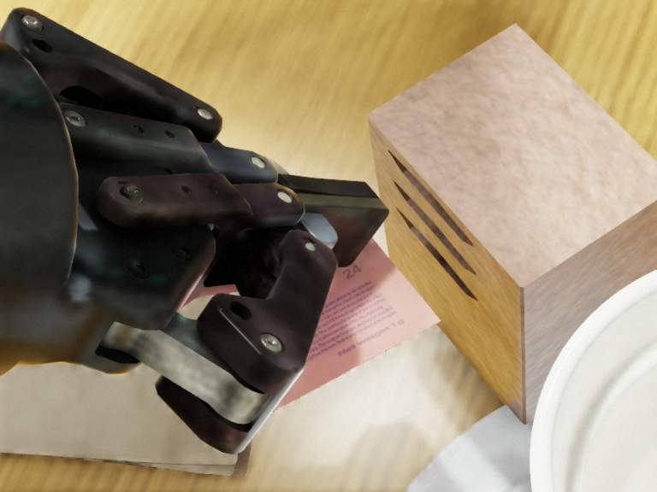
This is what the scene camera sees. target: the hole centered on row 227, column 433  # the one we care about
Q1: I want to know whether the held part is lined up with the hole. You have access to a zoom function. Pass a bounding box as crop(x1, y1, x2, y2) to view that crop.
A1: crop(240, 110, 530, 400)
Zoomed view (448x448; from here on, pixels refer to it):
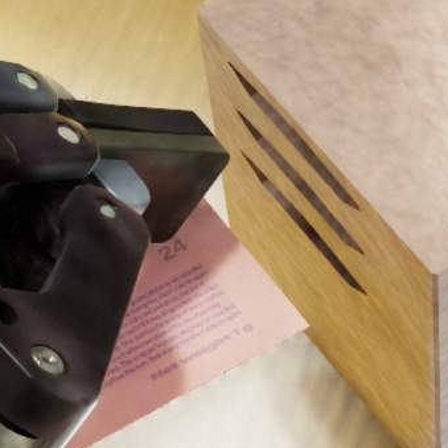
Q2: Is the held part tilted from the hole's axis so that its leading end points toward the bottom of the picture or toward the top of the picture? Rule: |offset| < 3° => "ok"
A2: down
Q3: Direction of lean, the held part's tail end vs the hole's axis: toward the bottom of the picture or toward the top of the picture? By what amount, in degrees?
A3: 4° up
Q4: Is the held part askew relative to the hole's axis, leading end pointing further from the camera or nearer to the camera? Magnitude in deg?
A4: 5° further
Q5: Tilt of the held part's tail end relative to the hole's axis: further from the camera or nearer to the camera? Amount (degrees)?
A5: 5° nearer
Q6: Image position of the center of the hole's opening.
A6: x=298, y=181
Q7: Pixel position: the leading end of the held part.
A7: x=251, y=254
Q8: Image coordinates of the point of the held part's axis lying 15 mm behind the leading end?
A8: x=178, y=294
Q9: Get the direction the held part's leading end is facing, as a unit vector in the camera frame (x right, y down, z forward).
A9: [0.84, -0.45, 0.29]
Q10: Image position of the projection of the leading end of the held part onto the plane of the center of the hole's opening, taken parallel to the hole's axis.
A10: x=318, y=210
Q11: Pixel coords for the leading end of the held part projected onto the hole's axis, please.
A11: x=231, y=224
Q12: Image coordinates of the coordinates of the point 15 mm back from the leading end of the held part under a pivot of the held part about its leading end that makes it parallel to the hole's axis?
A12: x=180, y=299
